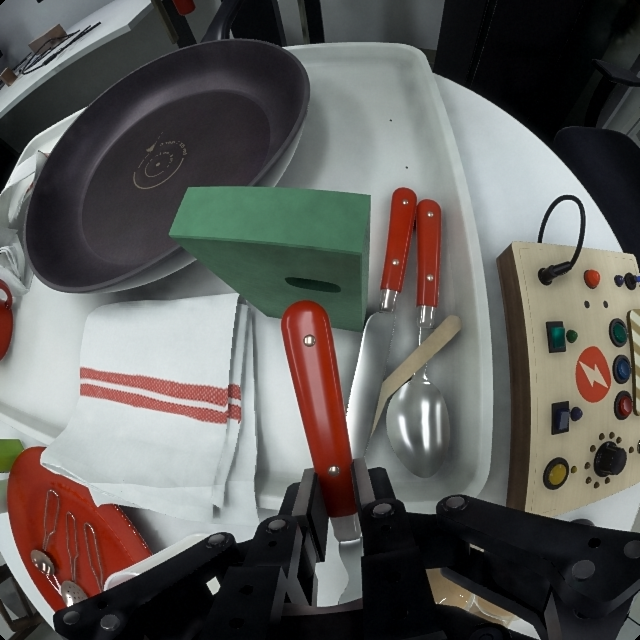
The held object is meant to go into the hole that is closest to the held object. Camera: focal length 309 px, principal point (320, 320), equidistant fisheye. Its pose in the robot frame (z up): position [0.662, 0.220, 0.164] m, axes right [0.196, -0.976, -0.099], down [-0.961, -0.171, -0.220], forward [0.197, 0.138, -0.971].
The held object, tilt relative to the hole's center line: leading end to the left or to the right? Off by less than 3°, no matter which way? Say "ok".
left

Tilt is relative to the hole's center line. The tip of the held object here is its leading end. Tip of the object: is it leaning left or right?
Left.

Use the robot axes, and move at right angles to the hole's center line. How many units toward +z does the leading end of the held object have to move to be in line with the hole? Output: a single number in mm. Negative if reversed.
2

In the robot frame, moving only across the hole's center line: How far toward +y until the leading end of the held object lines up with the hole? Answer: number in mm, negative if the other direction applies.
-4

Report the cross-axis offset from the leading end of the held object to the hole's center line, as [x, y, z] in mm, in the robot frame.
[0.0, -3.7, 1.6]

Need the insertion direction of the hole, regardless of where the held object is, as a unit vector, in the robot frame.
[1.00, 0.00, 0.00]

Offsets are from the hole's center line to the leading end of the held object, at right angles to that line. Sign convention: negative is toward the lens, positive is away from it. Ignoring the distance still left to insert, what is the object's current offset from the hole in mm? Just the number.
2

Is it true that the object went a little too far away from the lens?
Yes

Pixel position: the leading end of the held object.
(300, 301)

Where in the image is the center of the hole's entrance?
(312, 285)

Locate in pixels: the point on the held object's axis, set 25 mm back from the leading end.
(313, 363)

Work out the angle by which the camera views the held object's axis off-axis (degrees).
75

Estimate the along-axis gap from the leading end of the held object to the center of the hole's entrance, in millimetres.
7

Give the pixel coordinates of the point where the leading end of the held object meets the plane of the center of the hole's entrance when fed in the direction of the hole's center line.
(304, 285)

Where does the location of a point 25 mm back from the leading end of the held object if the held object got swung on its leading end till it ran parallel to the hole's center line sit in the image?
(287, 363)

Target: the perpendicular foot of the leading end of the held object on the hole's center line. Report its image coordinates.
(309, 301)
